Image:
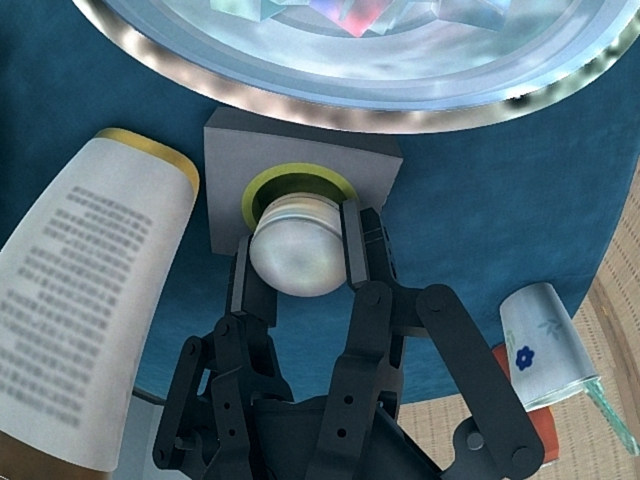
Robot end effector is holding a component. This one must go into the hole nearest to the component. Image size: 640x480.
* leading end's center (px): (306, 234)
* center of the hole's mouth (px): (300, 213)
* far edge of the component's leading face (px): (302, 268)
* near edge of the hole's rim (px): (303, 172)
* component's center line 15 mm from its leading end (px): (300, 256)
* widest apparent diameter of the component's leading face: 94 px
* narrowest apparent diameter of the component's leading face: 75 px
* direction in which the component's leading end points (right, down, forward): [0.10, -0.60, 0.79]
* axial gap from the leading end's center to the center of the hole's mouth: 4.6 mm
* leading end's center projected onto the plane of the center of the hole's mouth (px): (306, 226)
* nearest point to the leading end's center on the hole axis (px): (299, 220)
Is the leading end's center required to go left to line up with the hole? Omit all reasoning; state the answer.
yes
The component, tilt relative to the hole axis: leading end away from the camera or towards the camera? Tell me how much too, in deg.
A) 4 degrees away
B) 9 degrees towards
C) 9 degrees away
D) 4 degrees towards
C
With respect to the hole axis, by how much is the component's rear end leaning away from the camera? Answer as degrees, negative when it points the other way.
-9
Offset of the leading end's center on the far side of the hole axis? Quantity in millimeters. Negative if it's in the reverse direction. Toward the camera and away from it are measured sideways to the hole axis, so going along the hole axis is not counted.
7.7
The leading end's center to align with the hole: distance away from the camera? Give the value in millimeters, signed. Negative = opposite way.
-7.7
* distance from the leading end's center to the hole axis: 8.2 mm
